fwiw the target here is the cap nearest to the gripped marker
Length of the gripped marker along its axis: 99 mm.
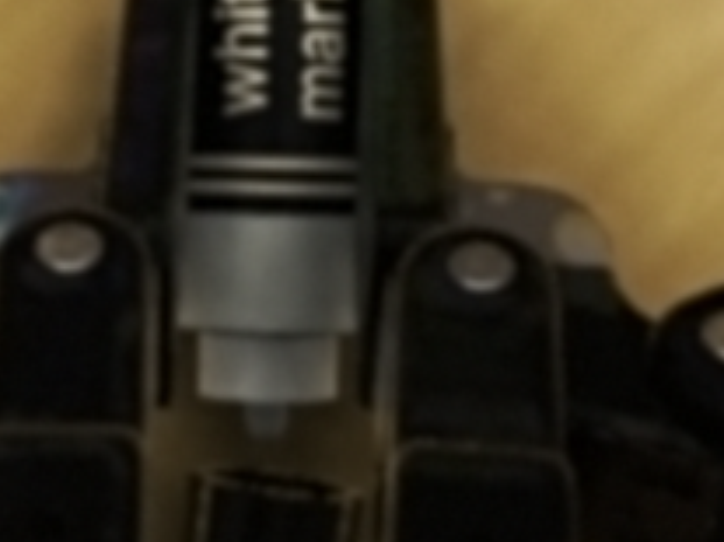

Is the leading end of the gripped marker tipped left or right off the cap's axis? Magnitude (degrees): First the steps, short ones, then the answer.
Leading end at (265, 440)
30 mm back along its center line: (274, 121)
If it were straight, that would be at (310, 124)
The difference has a component of 36.7 px left
At about 10.65 px/mm, that's 36.7 / 10.65 = 3.4 mm
Its back end leans asin(3.4 / 30) = 7° that way, so its leading end points right
So: 7° right
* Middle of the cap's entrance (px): (277, 481)
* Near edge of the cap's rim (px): (276, 491)
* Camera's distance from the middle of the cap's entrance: 20.6 cm
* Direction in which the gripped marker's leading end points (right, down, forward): [-0.03, 1.00, 0.01]
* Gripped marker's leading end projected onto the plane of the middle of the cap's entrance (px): (260, 476)
